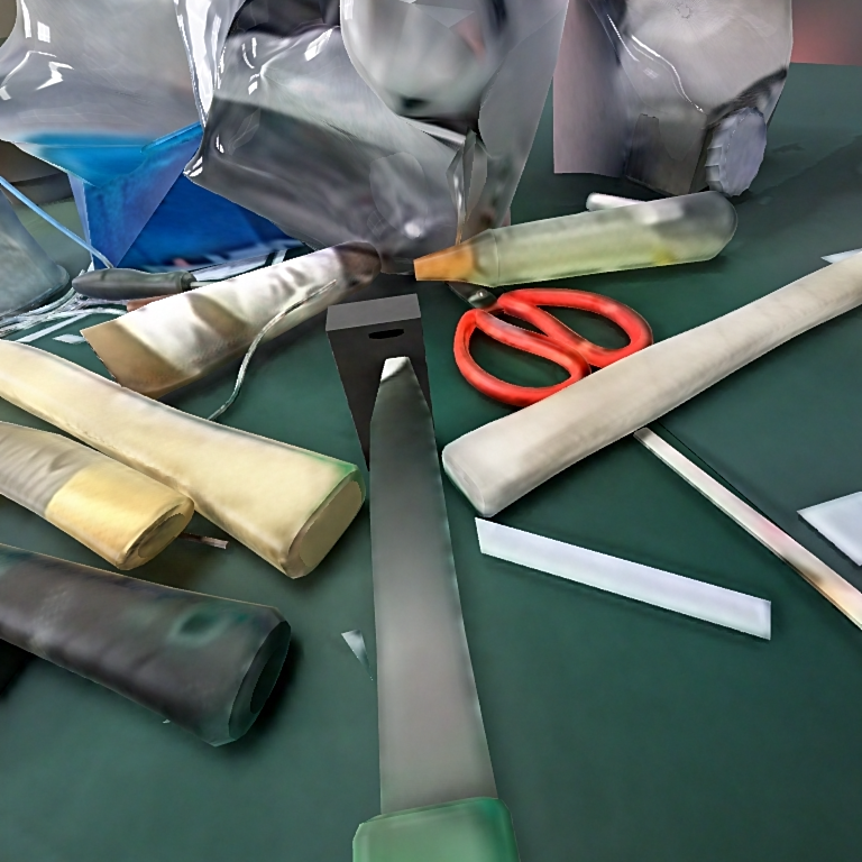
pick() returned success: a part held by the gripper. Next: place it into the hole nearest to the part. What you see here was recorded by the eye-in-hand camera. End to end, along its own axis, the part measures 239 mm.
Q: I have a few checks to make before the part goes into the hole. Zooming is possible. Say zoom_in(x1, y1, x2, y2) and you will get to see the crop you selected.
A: zoom_in(320, 290, 460, 430)
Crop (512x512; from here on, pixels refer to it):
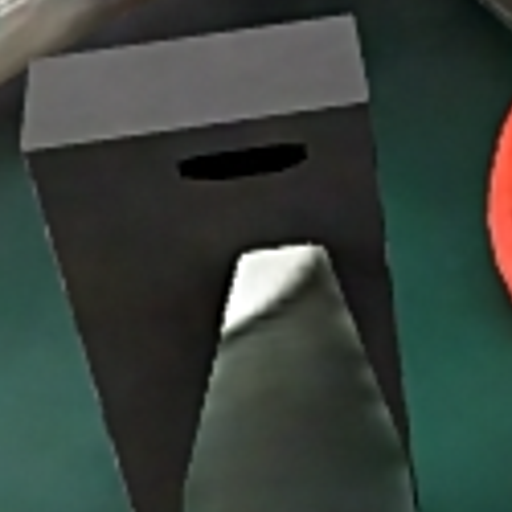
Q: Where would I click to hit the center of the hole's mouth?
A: (242, 163)
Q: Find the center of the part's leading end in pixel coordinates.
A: (282, 255)
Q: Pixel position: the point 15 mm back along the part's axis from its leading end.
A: (294, 347)
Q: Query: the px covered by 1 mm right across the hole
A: 10.6
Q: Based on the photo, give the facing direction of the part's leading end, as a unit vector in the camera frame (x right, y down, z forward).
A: [-0.13, -0.68, 0.72]
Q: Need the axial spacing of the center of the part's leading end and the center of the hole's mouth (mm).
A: 2.1
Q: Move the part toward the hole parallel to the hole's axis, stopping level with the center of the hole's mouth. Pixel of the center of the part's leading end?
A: (280, 243)
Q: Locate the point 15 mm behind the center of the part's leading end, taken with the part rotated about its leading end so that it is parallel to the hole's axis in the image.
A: (291, 349)
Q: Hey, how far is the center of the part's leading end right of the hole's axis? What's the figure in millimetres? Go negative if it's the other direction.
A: +2.9
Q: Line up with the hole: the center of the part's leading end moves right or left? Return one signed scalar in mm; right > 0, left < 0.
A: -2.9
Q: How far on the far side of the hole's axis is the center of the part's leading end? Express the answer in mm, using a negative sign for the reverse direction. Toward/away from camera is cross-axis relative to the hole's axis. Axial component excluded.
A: +9.3
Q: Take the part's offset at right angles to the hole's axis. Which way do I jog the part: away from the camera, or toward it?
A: toward
